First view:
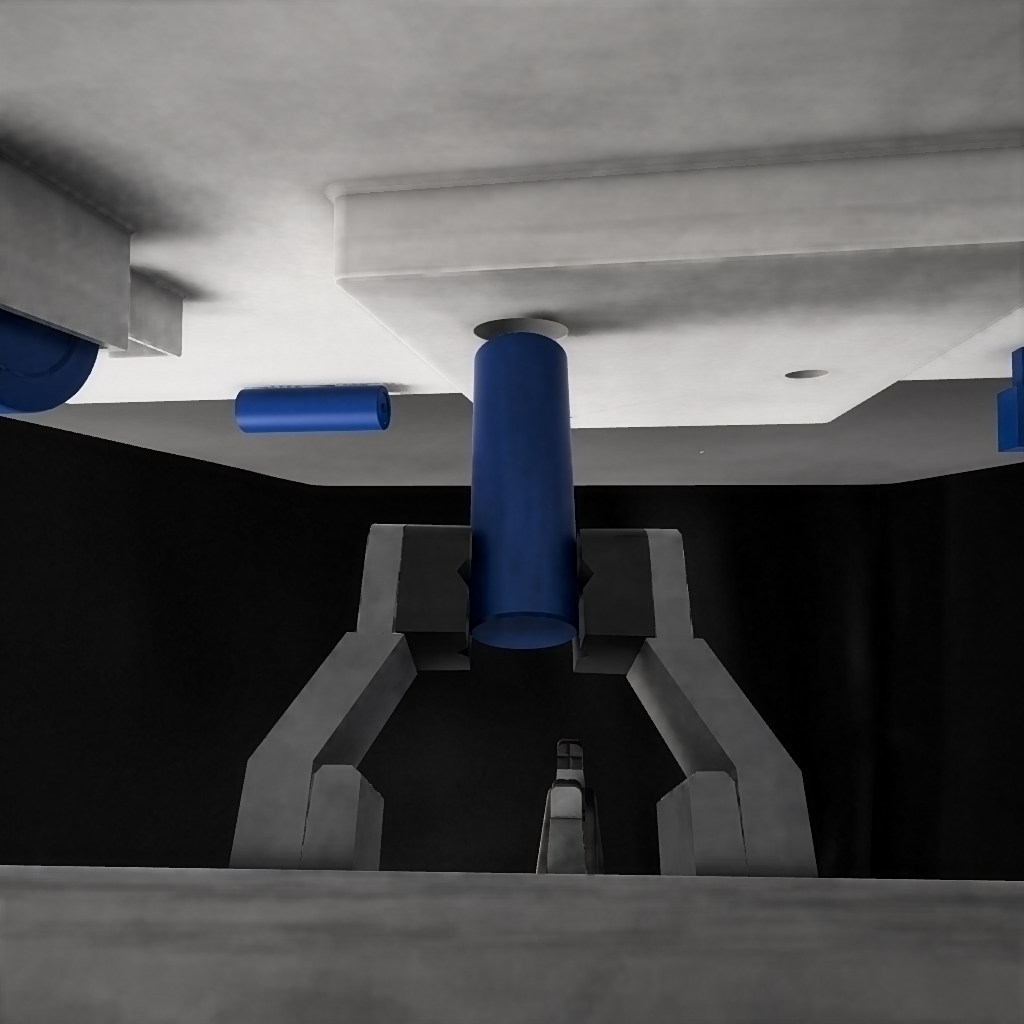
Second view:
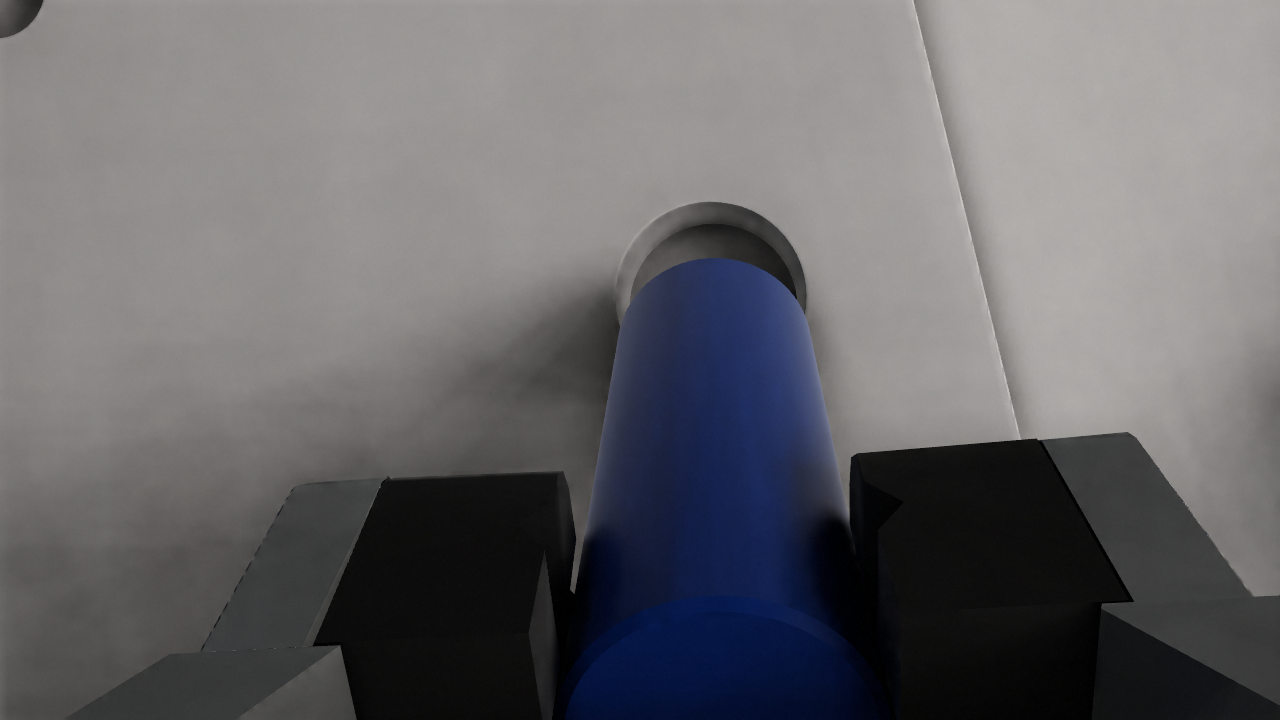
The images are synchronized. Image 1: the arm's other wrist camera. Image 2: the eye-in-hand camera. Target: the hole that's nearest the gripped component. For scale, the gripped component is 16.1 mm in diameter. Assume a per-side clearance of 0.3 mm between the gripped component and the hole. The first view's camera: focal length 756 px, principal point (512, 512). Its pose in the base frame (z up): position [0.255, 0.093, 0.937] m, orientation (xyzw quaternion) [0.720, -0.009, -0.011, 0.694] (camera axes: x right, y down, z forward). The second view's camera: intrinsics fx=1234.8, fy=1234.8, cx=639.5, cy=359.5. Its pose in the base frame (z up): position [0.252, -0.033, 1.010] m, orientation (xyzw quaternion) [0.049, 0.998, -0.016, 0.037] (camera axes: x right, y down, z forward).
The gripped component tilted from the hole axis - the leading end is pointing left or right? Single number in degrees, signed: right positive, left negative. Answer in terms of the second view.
-1

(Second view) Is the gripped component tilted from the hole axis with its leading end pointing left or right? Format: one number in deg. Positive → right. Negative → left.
-1

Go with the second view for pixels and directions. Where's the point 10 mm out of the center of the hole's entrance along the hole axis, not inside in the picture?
(707, 286)

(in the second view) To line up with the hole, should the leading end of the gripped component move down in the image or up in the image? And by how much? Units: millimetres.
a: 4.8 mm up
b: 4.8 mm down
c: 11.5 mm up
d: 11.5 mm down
a

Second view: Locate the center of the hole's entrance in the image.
(710, 296)

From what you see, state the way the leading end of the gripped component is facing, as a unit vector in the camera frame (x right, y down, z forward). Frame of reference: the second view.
[0.05, -0.39, 0.92]

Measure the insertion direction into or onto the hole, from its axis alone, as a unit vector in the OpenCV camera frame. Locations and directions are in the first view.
[0.00, -1.00, 0.04]

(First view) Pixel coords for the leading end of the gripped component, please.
(520, 360)

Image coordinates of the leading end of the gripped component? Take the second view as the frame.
(713, 347)

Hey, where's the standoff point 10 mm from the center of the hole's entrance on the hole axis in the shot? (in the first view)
(520, 387)

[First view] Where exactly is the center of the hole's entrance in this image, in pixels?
(521, 332)

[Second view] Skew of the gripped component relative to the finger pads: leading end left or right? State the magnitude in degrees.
right, 1°

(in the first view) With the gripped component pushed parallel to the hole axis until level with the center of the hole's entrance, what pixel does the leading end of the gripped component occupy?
(520, 324)

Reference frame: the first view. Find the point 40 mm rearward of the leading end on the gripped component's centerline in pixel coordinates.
(523, 575)

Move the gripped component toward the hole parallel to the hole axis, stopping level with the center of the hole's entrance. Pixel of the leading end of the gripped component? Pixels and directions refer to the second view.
(715, 350)

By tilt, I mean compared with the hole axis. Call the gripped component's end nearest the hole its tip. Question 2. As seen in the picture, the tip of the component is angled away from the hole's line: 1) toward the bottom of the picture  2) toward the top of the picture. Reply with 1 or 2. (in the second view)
2

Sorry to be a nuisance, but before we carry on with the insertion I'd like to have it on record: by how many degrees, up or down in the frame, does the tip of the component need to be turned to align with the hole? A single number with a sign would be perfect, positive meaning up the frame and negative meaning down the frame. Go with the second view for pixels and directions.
-25°

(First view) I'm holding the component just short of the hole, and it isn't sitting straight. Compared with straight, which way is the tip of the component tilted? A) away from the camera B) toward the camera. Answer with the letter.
A
